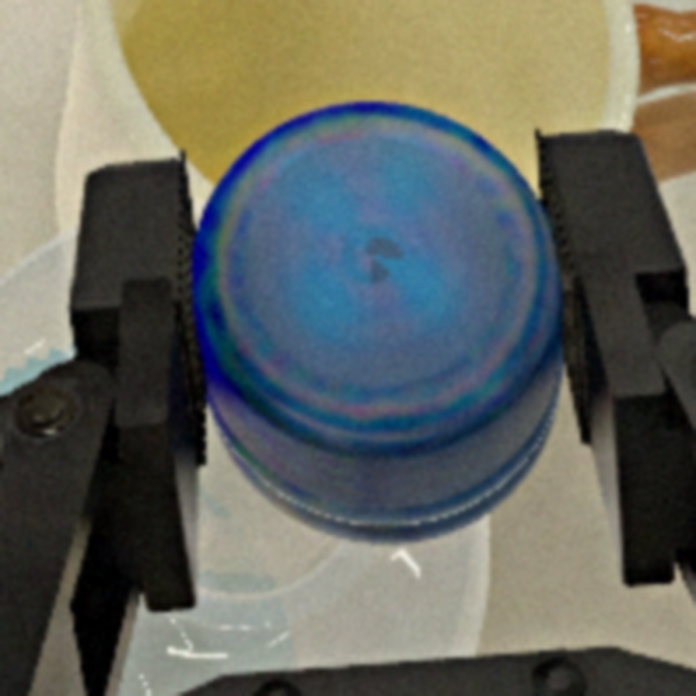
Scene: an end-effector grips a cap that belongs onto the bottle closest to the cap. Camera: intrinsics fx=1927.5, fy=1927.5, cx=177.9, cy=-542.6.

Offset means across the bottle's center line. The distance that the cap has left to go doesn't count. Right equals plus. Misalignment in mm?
8.0 mm
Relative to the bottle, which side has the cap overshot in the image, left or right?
Right
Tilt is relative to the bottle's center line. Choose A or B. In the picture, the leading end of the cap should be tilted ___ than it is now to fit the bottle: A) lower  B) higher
B
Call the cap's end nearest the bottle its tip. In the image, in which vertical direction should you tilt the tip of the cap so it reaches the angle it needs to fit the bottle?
Up
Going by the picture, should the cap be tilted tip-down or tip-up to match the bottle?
tip-up
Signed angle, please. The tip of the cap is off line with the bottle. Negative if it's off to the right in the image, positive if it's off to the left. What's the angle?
-14°
